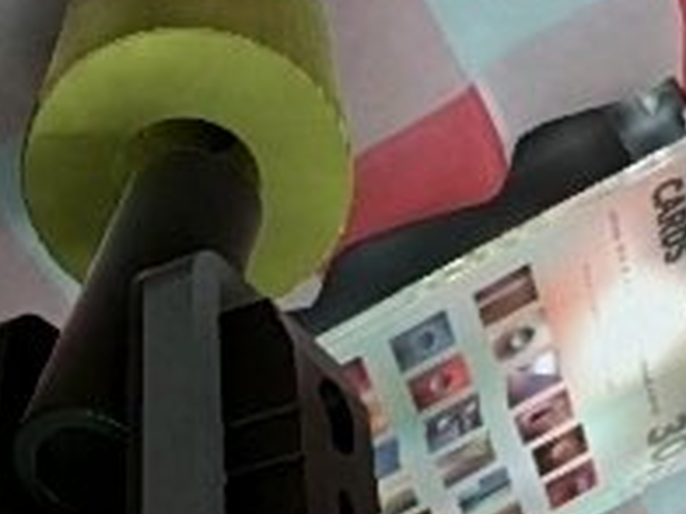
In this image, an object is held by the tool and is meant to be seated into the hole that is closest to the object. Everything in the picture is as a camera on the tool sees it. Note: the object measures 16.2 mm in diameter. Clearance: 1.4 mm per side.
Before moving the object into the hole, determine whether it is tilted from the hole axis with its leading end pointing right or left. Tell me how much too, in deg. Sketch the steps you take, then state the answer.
Leading end at (194,208)
30 mm back along its center line: (127,372)
If it were straight, that would be at (184,366)
The difference has a component of 56.8 px left
At about 10.64 px/mm, that's 56.8 / 10.64 = 5.3 mm
Its back end leans asin(5.3 / 30) = 10° that way, so its leading end points right
Answer: 10 degrees right

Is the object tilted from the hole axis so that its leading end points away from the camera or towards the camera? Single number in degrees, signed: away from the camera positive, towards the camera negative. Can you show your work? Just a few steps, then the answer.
If it were straight, the object would be seen about 30° from end-on
It's seen about 34° from end-on
Its back end leans 34 - 30 = 4° away from the camera, so its leading end points towards the camera
Answer: -4

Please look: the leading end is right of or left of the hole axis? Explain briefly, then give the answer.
Leading end at (194,208), hole at (185,185)
Gap along the axis ≈ 12.8 mm
Pushed straight in, it lands at (197,157)
Its miss has a component of 10.4 px right
Scale that way ≈ 7.99 px/mm
Offset = 10.4 / 7.99 = 1.3 mm
Answer: Right

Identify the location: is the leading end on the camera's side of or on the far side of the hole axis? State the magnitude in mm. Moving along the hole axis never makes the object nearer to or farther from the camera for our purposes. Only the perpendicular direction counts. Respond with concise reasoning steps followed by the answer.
Leading end at (194,208), hole at (185,185)
Gap along the axis ≈ 12.8 mm
Pushed straight in, it lands at (197,157)
Its miss has a component of 28.4 px towards the camera
Scale that way ≈ 7.05 px/mm
Offset = 28.4 / 7.05 = 4.0 mm
Answer: 4.0 mm to the camera's side
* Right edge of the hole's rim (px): (260,190)
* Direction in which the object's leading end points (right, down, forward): [0.25, -0.45, 0.86]
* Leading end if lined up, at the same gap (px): (181,237)
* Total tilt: 11 degrees
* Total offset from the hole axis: 4.2 mm
